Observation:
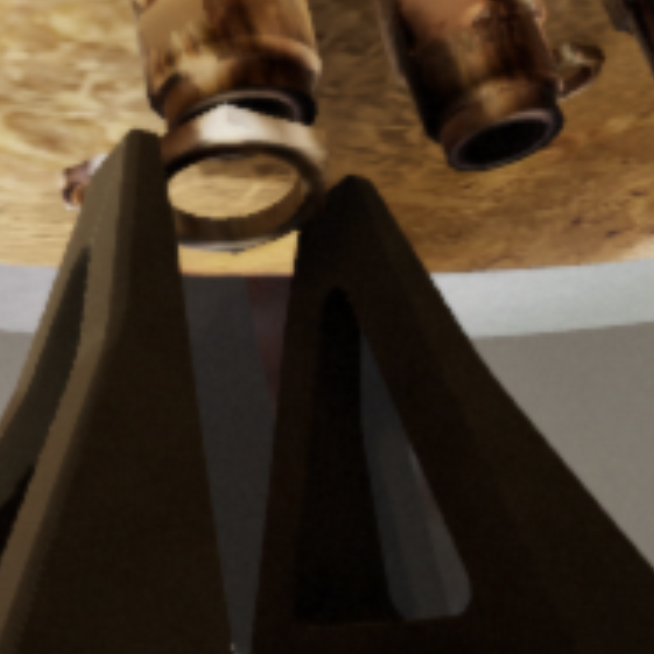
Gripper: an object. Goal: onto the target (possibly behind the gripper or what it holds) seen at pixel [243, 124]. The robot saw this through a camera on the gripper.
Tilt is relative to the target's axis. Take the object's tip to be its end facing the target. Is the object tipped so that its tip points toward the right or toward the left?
Its tip points toward the right.
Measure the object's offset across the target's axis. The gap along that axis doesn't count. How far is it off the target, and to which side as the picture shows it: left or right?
3 mm to the left
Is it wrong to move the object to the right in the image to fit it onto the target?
No
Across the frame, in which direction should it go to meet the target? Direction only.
right
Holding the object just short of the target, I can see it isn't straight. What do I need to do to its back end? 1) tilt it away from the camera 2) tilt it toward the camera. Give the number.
1
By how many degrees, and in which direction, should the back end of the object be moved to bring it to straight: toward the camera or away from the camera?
13.0°, away from the camera
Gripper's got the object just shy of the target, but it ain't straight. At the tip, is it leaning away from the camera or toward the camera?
Away
